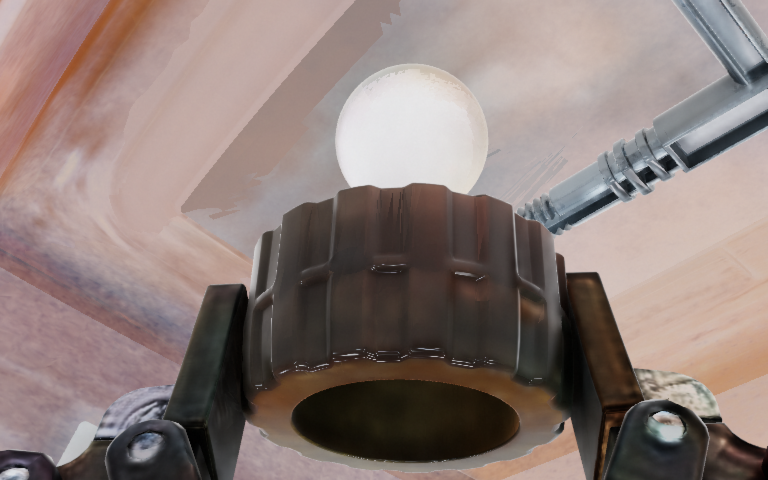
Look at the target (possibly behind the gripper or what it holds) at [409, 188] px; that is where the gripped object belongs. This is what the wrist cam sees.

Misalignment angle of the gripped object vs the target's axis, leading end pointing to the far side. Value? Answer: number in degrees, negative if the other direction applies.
-13.6

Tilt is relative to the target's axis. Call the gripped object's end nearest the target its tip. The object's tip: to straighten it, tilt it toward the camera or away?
Away, by 13.6°.

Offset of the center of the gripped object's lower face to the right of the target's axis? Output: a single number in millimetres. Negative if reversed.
1

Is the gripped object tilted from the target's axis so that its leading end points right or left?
left

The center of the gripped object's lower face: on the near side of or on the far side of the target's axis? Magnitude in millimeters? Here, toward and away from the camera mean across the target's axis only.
0 mm

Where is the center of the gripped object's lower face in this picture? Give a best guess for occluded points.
[407, 273]

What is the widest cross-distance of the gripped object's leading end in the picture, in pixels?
311

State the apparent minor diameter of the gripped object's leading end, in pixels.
163

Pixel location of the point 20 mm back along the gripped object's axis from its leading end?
[406, 365]

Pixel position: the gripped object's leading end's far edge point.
[402, 341]

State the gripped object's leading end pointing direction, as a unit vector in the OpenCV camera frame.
[0.03, -0.83, 0.55]

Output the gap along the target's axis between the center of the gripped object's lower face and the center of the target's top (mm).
27

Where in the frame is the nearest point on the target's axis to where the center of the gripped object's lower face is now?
[404, 274]

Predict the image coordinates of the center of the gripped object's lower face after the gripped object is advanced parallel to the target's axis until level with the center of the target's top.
[411, 187]

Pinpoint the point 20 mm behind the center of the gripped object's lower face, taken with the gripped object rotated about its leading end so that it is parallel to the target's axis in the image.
[403, 351]
